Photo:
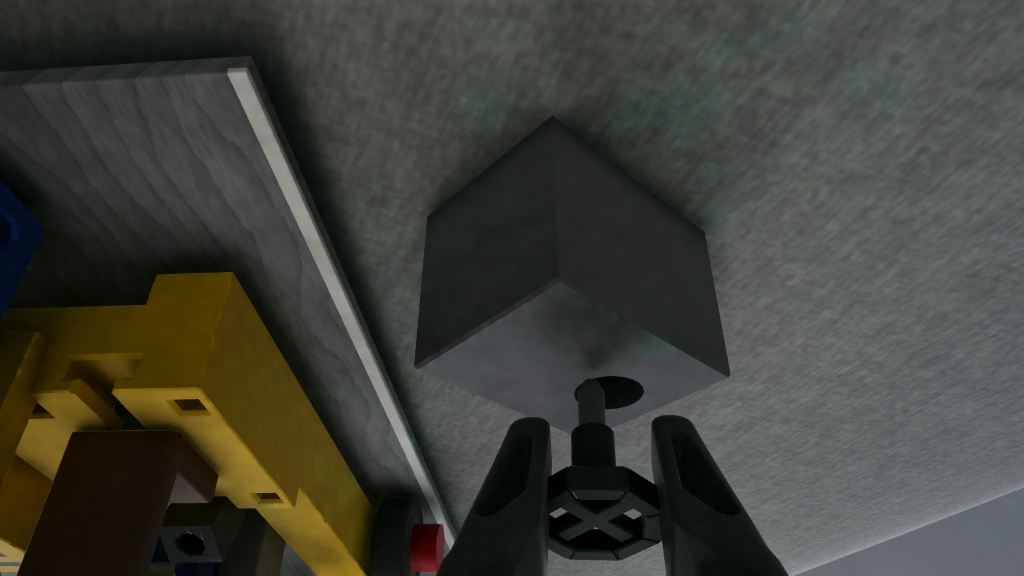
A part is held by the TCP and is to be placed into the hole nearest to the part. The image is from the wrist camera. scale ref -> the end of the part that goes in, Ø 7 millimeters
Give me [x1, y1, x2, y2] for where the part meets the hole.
[400, 180, 750, 530]
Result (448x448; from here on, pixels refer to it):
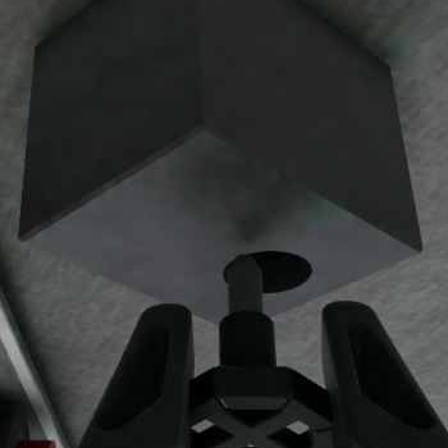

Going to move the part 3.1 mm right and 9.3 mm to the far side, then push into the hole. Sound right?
No. Tilt the part's rear end 11.5° to the far side, pivoting on its leading end. Then make that move, and push it straight in.

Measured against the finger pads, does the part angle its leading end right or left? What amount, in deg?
0.5° left
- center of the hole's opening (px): x=267, y=273
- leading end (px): x=243, y=259
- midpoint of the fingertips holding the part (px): x=248, y=367
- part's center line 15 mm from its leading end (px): x=247, y=351
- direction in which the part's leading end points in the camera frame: [0.04, -0.68, 0.73]
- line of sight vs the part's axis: 49.6°
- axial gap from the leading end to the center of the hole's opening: 2.7 mm
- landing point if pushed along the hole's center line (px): x=242, y=241
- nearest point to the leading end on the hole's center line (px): x=268, y=289
